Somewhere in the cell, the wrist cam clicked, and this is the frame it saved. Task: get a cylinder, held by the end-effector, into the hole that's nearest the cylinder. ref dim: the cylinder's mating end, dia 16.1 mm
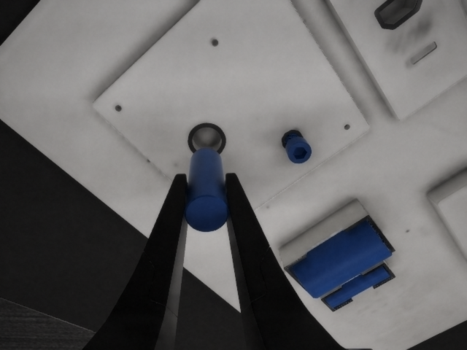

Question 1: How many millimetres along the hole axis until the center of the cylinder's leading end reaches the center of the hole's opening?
24.6 mm
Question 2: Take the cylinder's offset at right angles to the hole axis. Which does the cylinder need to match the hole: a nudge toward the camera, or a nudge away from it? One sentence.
It needs a nudge toward the camera.
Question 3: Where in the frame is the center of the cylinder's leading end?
[206, 162]
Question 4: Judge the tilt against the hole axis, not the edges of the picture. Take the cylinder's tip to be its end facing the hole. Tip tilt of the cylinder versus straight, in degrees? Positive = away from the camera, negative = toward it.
+3°
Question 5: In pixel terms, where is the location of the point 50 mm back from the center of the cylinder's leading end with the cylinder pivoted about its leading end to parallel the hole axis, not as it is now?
[204, 220]
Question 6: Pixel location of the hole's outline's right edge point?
[221, 141]
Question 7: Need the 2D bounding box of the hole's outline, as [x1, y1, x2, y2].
[192, 127, 221, 154]
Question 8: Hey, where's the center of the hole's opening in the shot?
[206, 141]
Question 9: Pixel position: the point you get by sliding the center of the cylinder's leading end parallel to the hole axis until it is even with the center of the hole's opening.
[206, 143]
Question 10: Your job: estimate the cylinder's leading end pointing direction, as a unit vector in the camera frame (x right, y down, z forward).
[-0.09, -0.41, 0.91]
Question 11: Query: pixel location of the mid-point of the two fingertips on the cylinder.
[203, 178]
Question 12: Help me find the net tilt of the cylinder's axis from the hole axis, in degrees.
4°
